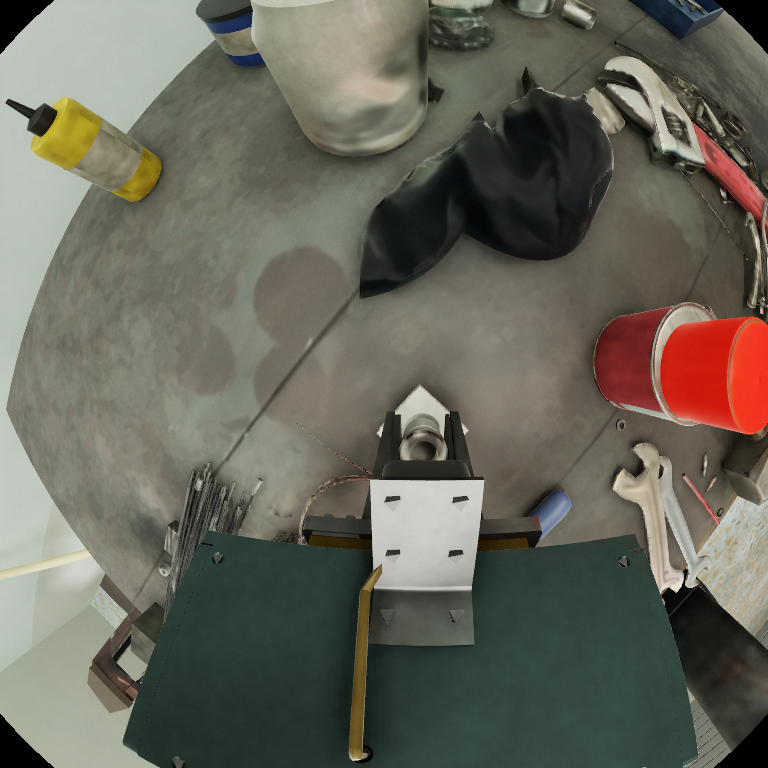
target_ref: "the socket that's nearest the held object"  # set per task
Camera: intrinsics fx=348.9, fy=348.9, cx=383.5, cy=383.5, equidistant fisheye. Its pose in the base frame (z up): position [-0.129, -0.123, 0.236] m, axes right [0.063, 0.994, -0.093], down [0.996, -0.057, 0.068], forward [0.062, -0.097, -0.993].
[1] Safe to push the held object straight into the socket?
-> Not yet. Shift the held object 3 mm toward the bottom of the picture. Then push it straight in.

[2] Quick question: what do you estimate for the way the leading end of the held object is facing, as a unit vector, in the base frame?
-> [0.03, -0.01, -1.00]

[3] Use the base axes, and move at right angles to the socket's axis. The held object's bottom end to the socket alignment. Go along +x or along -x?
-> +x

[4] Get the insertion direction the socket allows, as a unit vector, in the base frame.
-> [0.00, 0.00, -1.00]

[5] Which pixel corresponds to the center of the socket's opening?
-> (422, 431)

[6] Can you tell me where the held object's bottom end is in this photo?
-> (421, 436)

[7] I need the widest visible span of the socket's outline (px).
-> 36

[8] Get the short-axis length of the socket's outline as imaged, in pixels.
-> 35

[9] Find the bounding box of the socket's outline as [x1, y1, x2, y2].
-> [404, 413, 440, 448]

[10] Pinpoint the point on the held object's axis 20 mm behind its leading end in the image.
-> (422, 443)

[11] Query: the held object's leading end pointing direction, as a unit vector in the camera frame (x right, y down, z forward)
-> [0.09, -0.03, 1.00]

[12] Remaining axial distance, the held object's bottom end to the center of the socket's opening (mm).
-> Hard to tell from nearly end-on: roughly 10 to 34 mm. A side view would settle it.

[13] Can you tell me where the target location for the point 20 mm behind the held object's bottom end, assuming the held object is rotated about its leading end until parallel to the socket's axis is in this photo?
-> (422, 444)

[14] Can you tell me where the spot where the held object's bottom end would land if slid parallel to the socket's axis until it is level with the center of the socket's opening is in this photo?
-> (421, 426)
